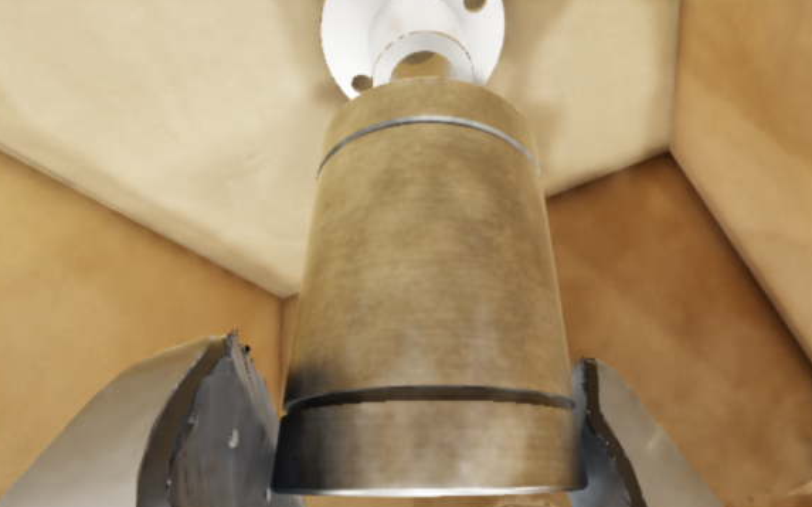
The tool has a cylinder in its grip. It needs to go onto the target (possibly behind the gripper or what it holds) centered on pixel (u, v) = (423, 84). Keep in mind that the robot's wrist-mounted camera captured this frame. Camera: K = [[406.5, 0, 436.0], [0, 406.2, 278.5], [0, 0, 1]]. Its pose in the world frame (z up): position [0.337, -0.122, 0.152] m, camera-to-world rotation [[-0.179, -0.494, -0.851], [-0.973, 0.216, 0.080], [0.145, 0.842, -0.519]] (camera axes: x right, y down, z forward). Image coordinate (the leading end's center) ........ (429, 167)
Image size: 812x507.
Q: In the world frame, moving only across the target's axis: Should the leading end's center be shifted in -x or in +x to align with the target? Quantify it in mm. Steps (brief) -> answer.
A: Move right ≈ 2.7 mm, along [-0.03, -1.00, 0.00]
Move away from the camera ≈ -2.6 mm, along [-1.00, 0.03, 0.00]
x: 2.7 × -0.03 + -2.6 × -1.0 = 2.5 mm
So: 2.5 mm +x
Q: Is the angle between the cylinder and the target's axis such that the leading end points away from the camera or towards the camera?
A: Towards
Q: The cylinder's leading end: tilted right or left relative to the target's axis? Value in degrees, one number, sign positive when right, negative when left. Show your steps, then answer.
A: Leading end at (429, 167)
50 mm back along its center line: (430, 371)
If it were straight, that would be at (466, 360)
The difference has a component of 39.6 px left
At about 5.36 px/mm, that's 39.6 / 5.36 = 7.4 mm
Its back end leans asin(7.4 / 50) = 9° that way, so its leading end points right
So: 9
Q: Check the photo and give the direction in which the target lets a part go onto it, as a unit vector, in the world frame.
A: [0.00, 0.00, -1.00]
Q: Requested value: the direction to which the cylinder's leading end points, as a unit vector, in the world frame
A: [0.08, -0.15, -0.99]
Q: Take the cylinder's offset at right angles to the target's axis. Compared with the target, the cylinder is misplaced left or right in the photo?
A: Left
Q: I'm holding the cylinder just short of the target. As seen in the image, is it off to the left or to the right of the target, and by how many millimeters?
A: To the left, 2.7 mm
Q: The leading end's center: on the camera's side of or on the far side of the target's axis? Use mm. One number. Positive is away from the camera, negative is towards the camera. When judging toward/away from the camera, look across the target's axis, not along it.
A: 2.6
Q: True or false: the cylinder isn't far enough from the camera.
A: False
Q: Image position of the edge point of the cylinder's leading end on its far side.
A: (443, 224)
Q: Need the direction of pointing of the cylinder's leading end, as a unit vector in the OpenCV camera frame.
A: [-0.01, -0.90, 0.43]
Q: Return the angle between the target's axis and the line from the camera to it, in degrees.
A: 33
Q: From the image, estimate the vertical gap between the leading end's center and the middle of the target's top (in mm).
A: 29.0
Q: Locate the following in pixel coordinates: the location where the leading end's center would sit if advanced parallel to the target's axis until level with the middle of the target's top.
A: (415, 95)
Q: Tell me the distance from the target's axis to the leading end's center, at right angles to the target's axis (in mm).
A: 3.8
